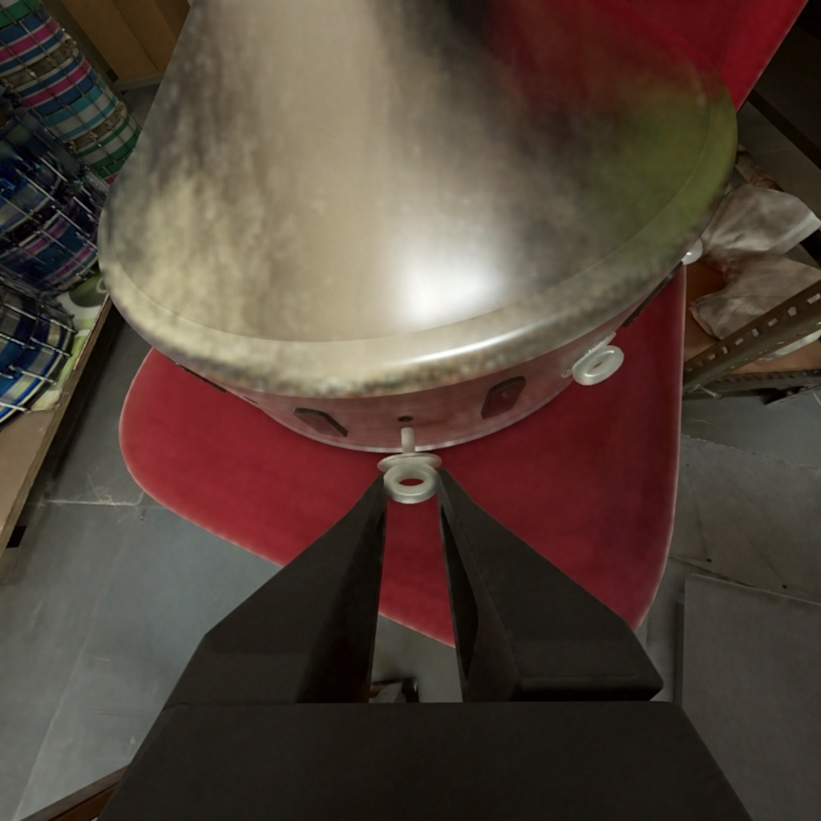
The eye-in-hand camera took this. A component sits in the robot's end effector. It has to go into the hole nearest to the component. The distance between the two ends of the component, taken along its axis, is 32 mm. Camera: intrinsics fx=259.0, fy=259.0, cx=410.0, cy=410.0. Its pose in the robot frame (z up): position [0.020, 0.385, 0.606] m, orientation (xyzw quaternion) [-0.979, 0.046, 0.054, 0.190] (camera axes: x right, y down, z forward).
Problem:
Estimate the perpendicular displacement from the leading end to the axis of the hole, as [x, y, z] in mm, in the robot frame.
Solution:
[-0.5, 0.0, 0.4]

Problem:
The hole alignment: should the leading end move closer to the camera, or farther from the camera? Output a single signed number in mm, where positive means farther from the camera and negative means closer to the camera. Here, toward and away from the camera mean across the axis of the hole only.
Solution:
-0.4

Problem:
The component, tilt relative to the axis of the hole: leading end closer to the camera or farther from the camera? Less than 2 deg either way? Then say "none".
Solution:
Farther

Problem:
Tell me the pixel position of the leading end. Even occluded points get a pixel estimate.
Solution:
(407, 429)

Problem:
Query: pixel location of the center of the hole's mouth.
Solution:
(405, 419)

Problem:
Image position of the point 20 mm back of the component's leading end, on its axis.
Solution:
(410, 473)

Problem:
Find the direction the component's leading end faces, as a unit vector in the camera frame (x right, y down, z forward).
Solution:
[-0.08, -0.89, 0.45]

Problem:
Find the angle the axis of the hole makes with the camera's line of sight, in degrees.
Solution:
70

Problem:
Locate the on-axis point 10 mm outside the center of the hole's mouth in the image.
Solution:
(406, 440)

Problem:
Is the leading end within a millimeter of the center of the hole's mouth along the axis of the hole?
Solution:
No

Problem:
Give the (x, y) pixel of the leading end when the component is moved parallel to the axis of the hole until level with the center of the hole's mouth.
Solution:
(406, 419)

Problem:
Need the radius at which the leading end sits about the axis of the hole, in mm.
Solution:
0.6
